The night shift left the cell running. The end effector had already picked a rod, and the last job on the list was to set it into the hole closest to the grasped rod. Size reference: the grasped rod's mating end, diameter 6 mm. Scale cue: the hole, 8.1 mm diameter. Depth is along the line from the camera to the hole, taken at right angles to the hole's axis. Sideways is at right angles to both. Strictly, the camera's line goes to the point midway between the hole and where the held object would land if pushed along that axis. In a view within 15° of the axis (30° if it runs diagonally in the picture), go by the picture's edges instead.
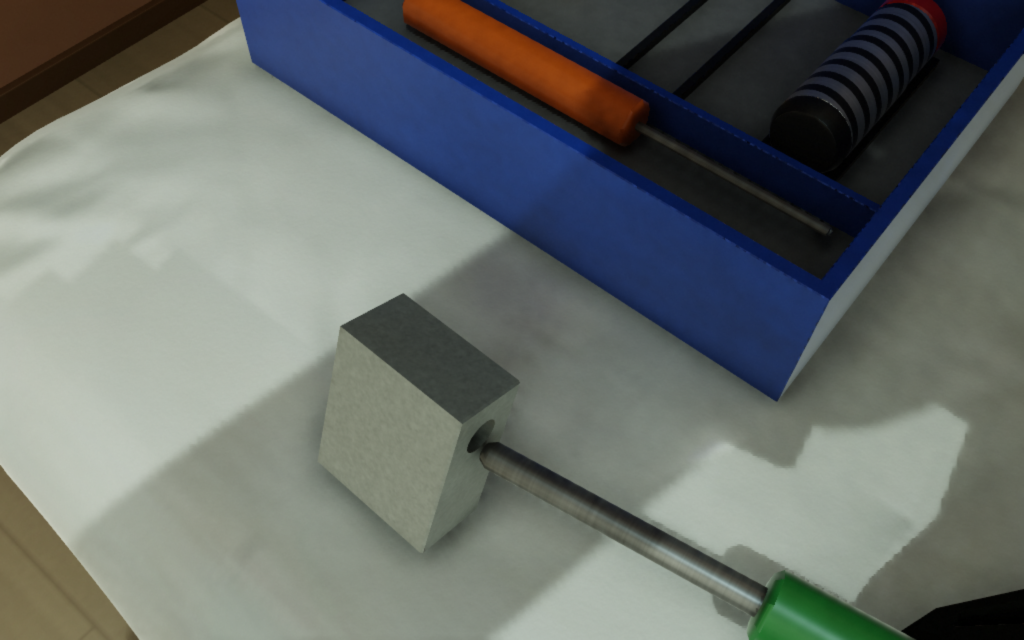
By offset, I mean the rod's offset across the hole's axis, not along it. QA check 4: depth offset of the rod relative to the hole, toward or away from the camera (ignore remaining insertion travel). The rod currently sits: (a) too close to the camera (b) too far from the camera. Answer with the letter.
b

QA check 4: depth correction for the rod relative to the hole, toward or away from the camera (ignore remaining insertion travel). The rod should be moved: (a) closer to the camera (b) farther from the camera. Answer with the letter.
a

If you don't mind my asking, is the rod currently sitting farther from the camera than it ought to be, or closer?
farther

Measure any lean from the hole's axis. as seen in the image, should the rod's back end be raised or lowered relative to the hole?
it should be lowered.

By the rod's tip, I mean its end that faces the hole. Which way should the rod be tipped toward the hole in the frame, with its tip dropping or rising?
rising

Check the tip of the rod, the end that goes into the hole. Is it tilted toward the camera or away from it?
Toward the camera

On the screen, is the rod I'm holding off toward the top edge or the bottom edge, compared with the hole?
bottom

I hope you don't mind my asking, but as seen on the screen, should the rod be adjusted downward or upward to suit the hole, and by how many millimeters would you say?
Upward, 1.9 mm

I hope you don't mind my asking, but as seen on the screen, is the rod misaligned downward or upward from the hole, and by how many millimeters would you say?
Downward, 1.9 mm
